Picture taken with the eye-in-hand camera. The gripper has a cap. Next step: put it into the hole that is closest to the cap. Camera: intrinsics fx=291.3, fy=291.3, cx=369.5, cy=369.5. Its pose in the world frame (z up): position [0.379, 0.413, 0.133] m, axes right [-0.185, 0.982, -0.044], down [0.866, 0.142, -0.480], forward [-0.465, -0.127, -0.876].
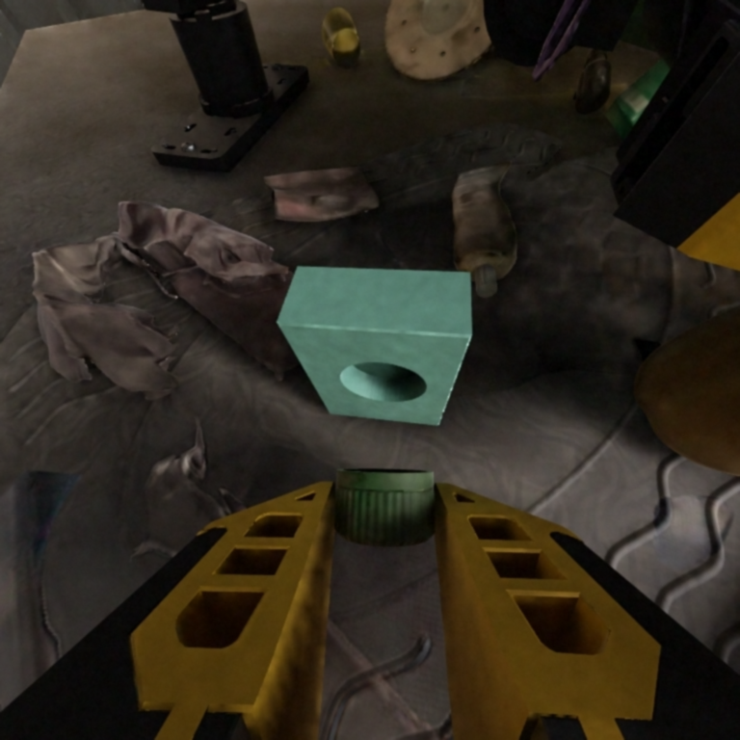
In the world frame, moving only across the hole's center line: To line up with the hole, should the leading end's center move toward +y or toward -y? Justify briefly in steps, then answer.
Move to the right ≈ -4.1 mm, along [-0.04, 1.00, -0.04]
Move further from the camera ≈ 0.4 mm, along [0.00, -0.04, -1.00]
y: -4.1 × 1.0 + 0.4 × -0.04 = -4.1 mm
Final answer: -y

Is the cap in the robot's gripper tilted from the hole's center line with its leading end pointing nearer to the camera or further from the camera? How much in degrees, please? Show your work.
If it were straight, the cap would be seen about 80° from end-on
It's seen about 92° from end-on
Its back end leans 92 - 80 = 12° further from the camera, so its leading end points nearer to the camera
Final answer: Nearer, 12°

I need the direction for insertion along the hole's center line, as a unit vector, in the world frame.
[-1.00, -0.04, 0.00]

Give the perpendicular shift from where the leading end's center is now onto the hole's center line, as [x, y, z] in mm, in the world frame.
[0.2, -4.1, -0.2]

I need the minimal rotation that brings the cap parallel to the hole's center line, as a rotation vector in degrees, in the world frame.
[0, -12, -7]

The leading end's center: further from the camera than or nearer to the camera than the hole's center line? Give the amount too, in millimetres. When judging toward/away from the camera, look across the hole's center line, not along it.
Nearer, 0.4 mm
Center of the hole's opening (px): (382, 384)
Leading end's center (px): (384, 470)
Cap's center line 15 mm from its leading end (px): (384, 525)
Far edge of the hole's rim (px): (381, 400)
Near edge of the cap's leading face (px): (387, 472)
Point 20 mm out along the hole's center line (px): (375, 440)
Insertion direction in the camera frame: [0.14, -0.87, 0.47]
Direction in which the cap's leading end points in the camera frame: [0.02, -0.96, 0.29]
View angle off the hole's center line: 64°
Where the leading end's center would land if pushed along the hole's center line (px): (394, 385)
